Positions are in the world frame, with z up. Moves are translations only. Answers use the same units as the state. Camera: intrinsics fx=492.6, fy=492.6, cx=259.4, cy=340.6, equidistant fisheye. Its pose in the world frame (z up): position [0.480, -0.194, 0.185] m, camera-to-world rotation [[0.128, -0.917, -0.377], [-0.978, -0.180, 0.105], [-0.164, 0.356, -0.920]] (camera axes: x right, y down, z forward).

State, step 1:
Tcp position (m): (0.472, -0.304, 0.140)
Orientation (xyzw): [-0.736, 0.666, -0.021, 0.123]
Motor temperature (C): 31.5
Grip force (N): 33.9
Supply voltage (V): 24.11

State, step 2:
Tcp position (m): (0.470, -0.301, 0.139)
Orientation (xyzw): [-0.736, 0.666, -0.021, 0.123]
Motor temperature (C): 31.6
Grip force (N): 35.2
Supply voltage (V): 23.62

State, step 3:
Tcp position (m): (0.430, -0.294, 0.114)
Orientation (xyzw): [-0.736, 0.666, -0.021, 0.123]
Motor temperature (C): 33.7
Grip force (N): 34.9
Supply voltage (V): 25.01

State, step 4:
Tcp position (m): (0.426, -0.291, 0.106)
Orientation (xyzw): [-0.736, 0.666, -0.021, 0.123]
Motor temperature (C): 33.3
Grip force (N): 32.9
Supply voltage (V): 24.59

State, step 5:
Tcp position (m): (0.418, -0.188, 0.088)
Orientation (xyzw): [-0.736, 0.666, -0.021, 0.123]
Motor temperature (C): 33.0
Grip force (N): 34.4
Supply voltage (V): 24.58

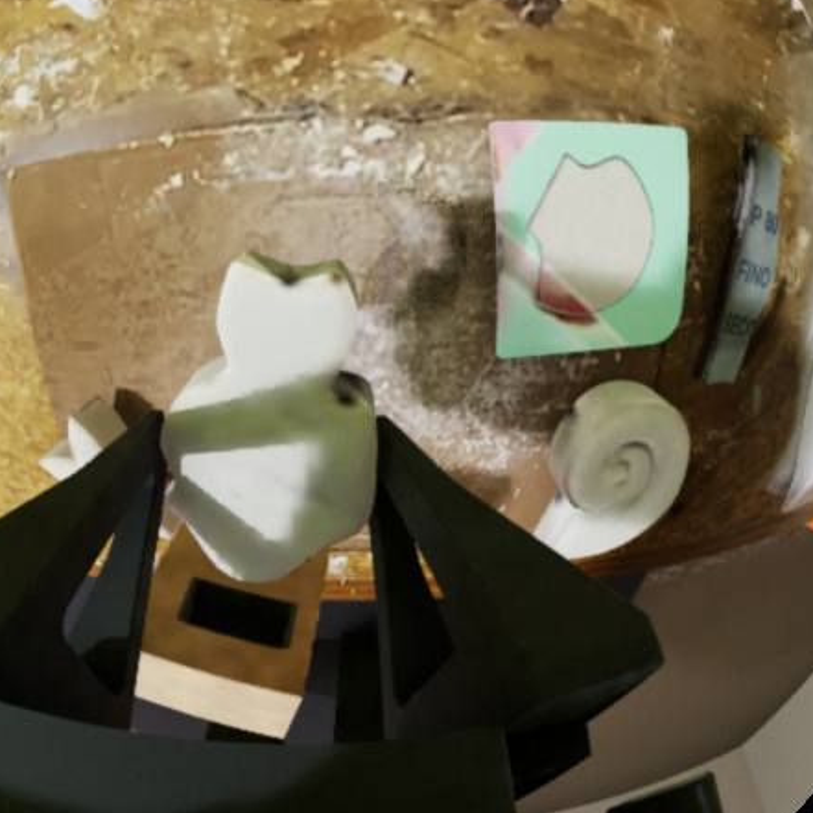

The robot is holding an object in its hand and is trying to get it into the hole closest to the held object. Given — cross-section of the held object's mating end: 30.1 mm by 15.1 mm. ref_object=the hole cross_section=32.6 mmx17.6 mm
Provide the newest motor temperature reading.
33.0 C
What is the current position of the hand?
(0.418, -0.188, 0.088)
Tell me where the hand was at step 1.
(0.472, -0.304, 0.140)
